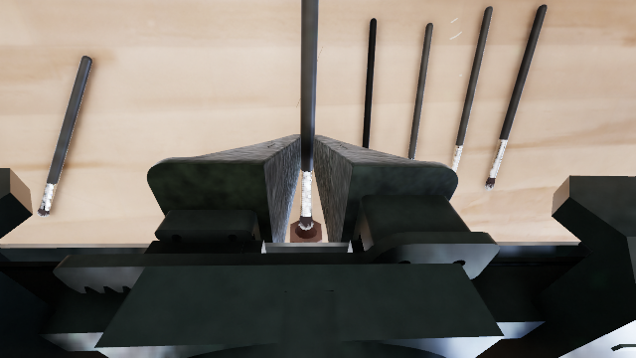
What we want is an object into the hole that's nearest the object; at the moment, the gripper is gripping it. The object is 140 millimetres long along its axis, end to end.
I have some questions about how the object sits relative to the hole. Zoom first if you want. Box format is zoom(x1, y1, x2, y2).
zoom(260, 150, 360, 250)
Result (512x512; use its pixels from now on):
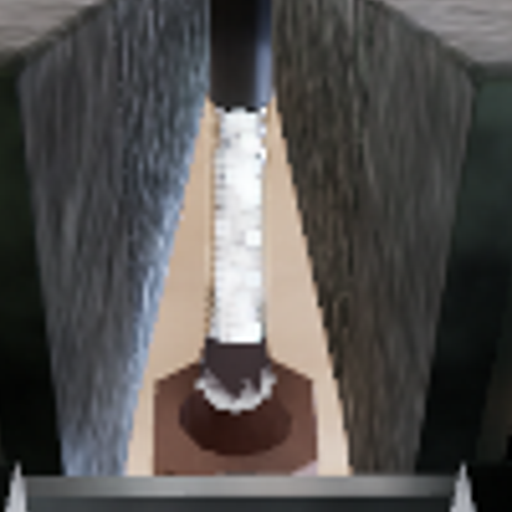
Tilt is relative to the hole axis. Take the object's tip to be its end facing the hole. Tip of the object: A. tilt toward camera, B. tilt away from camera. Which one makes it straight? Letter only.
B
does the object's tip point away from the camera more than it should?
no
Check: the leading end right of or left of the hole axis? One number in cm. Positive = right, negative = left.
0.0
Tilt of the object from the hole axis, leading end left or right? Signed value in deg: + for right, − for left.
0
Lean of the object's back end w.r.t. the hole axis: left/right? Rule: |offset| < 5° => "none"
none
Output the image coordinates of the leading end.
(236, 408)
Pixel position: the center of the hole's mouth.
(235, 419)
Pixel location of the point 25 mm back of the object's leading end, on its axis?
(238, 276)
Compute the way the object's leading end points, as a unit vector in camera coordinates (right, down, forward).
[-0.04, 0.81, 0.59]
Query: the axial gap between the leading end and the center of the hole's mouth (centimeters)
0.2
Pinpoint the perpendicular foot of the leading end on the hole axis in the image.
(235, 411)
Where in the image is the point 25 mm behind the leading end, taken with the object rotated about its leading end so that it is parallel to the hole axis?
(237, 301)
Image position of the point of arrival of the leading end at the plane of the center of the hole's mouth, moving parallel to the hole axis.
(236, 415)
